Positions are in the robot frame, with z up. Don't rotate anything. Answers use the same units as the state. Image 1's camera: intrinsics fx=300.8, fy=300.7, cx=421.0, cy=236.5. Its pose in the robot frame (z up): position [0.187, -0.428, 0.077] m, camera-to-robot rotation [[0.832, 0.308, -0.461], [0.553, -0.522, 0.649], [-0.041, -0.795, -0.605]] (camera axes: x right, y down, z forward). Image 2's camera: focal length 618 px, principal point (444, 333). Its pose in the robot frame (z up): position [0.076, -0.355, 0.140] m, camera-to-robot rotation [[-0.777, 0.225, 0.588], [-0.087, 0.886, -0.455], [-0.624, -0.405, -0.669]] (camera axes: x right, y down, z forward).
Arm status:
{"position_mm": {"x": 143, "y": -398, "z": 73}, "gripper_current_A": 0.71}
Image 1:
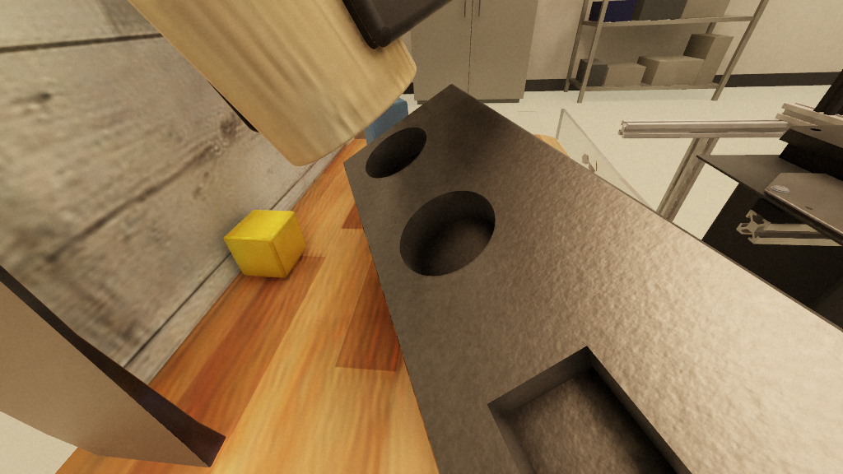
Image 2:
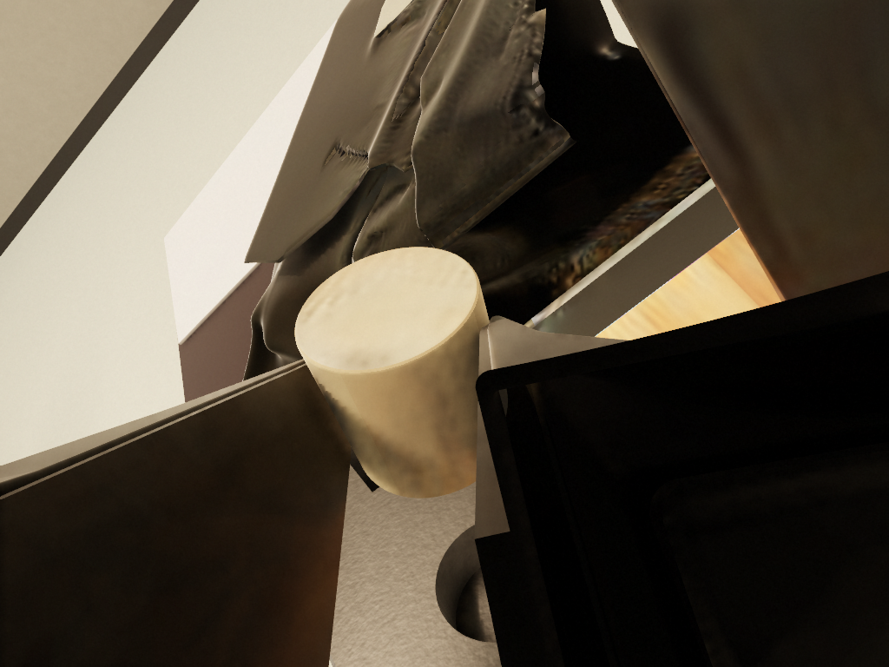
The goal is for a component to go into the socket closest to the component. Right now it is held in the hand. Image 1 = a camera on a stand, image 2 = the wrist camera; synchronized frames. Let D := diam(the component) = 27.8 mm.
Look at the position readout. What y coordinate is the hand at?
-398 mm
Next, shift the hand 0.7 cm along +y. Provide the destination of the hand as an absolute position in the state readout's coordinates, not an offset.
{"x": 143, "y": -391, "z": 73}
